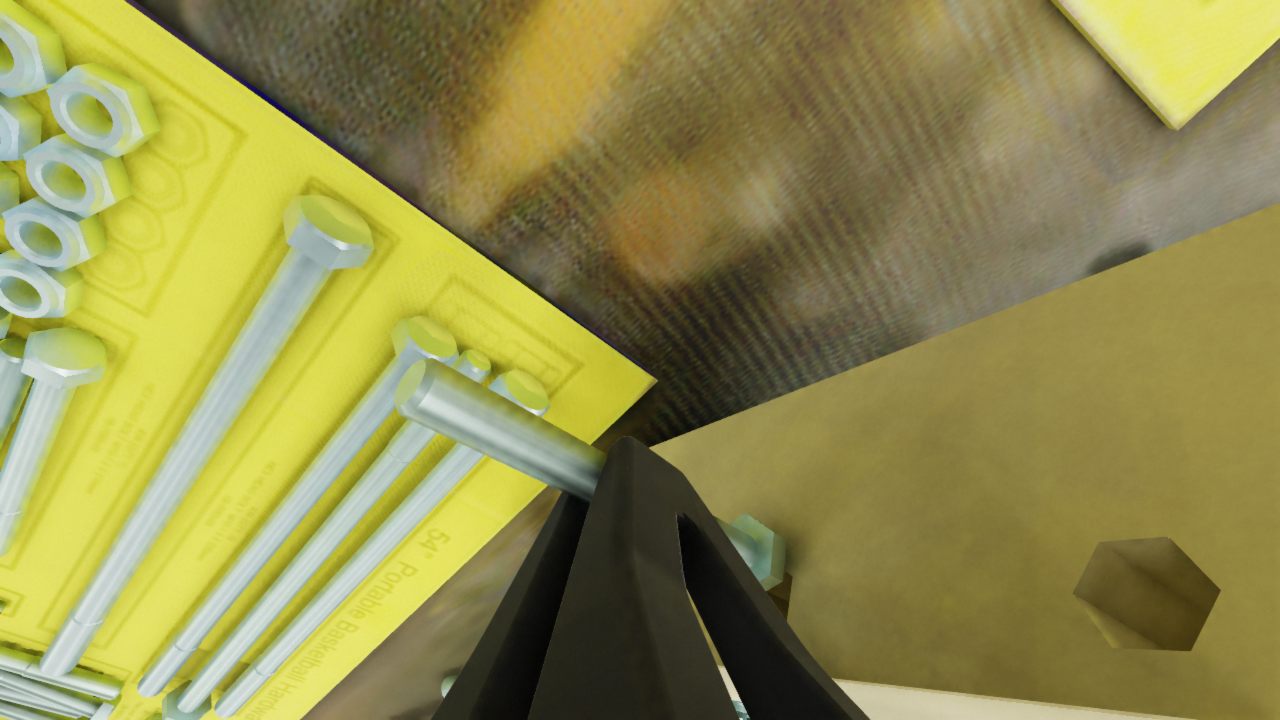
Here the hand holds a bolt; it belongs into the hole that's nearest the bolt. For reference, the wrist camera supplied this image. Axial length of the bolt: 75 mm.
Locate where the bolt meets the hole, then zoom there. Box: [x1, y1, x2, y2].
[470, 380, 810, 720]
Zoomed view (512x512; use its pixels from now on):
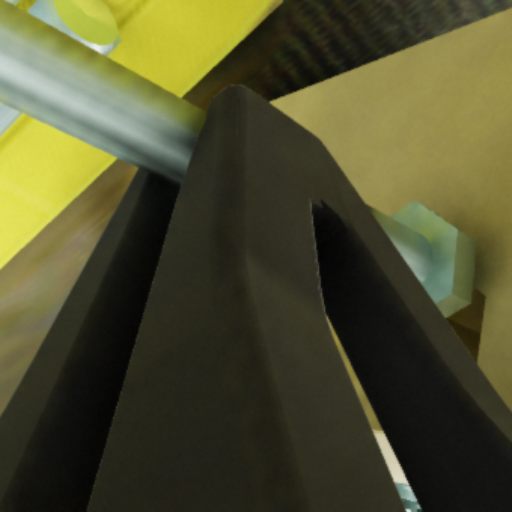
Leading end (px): [431, 271]
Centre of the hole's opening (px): [441, 330]
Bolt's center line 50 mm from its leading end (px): [145, 125]
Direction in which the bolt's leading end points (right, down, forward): [0.65, 0.47, 0.60]
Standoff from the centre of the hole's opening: 3 mm
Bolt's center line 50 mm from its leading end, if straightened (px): [86, 103]
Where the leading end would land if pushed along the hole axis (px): [446, 279]
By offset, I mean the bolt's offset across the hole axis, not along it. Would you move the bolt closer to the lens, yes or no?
Yes
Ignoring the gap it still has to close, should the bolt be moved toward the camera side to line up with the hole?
Yes
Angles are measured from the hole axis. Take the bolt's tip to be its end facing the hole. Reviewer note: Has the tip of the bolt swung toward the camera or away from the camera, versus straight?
The tip has swung 17° away from the camera.
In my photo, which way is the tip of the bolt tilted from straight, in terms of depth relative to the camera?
Away from the camera
